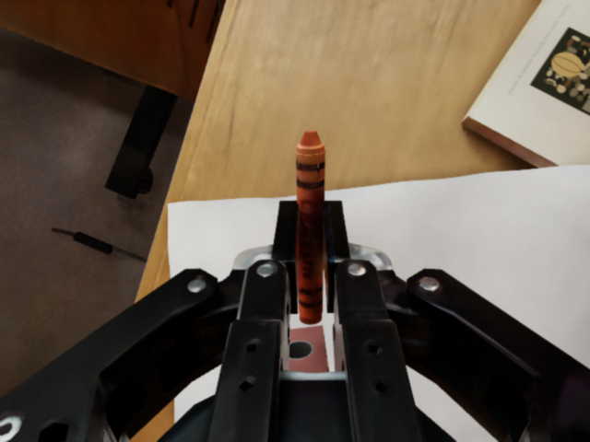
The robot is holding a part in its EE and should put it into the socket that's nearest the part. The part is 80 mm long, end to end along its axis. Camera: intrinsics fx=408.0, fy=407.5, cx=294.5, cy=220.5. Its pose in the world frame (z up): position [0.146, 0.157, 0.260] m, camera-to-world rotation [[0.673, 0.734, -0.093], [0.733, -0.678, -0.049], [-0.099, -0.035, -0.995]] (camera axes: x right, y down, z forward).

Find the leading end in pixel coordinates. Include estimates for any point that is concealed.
(310, 319)

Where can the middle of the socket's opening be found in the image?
(298, 349)

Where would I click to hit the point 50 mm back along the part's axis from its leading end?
(310, 212)

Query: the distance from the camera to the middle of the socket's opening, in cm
19.2 cm

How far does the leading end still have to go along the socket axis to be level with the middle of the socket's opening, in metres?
0.0187 m

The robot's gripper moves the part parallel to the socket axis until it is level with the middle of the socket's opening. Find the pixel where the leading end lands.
(315, 352)

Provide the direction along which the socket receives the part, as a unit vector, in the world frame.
[0.70, -0.52, -0.48]

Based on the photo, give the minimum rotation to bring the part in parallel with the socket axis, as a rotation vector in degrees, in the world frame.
[3, -2, 6]

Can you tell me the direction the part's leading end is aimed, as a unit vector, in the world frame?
[0.63, -0.61, -0.48]

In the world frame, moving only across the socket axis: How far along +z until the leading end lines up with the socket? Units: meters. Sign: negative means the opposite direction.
-0.0021

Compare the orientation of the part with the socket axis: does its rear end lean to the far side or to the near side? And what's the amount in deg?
near side, 1°

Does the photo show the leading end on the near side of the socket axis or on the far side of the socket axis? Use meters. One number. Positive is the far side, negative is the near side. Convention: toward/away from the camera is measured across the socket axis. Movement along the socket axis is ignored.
-0.0034

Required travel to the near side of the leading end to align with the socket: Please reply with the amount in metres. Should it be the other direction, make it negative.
-0.0034

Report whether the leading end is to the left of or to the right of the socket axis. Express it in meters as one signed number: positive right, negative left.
0.0077

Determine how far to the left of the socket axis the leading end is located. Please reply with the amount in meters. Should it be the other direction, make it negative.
-0.0077
